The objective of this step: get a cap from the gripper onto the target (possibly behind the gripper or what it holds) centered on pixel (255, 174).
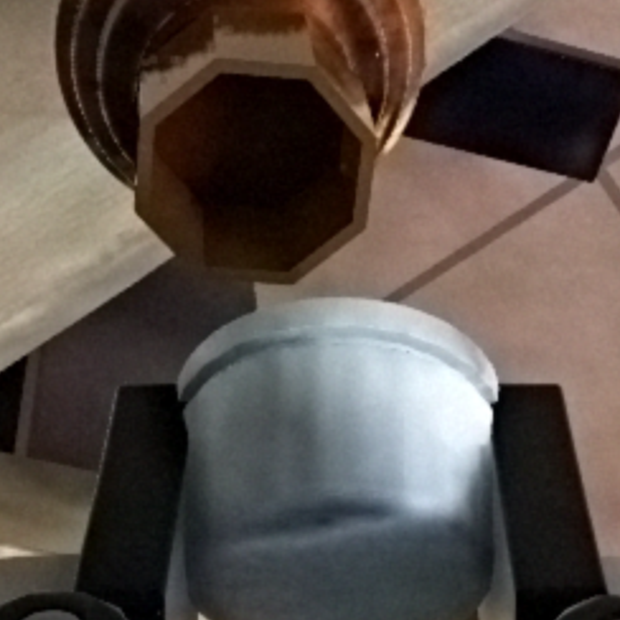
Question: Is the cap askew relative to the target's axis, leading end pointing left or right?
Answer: Right
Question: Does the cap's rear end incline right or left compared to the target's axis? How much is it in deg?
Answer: Left, 7°
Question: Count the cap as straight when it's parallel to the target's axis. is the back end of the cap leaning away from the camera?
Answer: yes
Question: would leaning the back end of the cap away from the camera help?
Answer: no
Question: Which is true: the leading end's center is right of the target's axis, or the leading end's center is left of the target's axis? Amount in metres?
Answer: Right, 0.0046 m
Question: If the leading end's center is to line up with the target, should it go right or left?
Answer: Left
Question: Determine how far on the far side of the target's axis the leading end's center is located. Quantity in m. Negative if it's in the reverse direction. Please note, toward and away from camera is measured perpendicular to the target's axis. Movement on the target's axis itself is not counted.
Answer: 0.0154
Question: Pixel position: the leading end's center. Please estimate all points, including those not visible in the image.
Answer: [338, 398]
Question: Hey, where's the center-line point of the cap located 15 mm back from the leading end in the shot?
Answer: [338, 535]
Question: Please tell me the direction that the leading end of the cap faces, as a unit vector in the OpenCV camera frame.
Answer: [-0.02, -0.81, 0.58]
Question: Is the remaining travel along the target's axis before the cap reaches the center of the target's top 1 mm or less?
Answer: No
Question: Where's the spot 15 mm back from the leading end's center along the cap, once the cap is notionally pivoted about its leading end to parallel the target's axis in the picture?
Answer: [352, 480]
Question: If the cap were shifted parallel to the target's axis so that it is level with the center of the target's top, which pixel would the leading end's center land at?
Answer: [323, 310]
